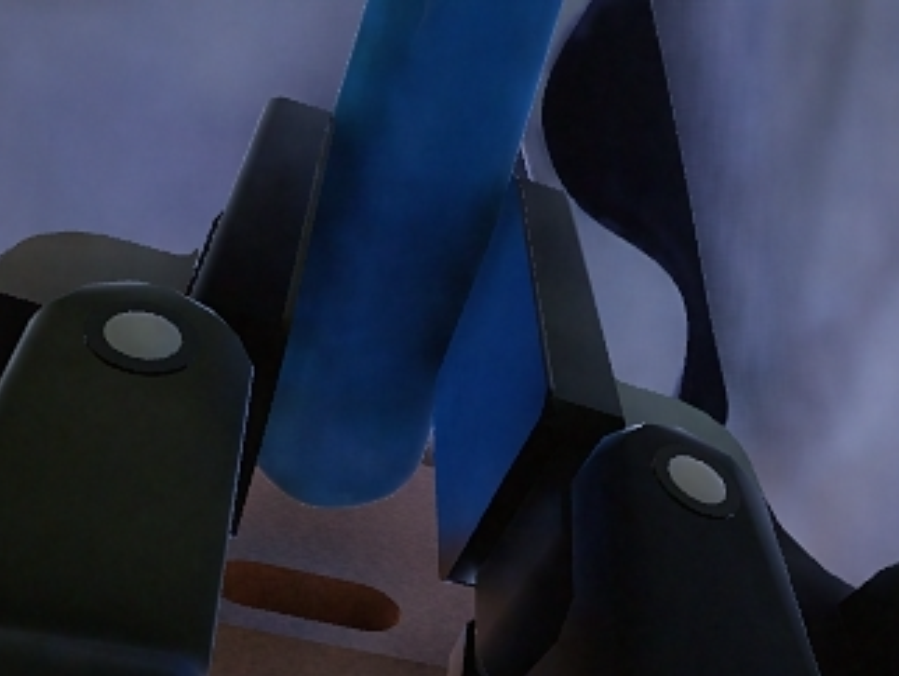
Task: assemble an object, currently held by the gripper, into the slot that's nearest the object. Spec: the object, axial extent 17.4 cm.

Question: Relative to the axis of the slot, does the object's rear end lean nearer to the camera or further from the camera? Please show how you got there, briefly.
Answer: If it were straight, the object would be seen about 63° from end-on
It's seen about 47° from end-on
Its rear end leans 63 - 47 = 16° nearer to the camera, so its leading end points further from the camera
Answer: nearer

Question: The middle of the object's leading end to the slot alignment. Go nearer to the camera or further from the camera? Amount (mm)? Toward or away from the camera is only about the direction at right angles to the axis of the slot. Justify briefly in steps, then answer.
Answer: Leading end at (312, 500), slot at (305, 594)
Gap along the axis ≈ 5.8 mm
Pushed straight in, it lands at (303, 535)
Its miss has a component of 56.2 px further from the camera
Scale that way ≈ 3.98 px/mm
Offset = 56.2 / 3.98 = 14.1 mm
Answer: 14.1 mm nearer

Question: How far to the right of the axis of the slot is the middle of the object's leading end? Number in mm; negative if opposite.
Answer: -2.3

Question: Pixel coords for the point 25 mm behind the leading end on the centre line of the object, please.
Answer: (359, 348)

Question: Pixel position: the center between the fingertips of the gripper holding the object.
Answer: (395, 237)

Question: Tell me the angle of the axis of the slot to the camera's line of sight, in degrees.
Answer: 56

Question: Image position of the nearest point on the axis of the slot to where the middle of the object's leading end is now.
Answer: (316, 556)

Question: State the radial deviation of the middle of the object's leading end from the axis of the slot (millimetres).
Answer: 14.3
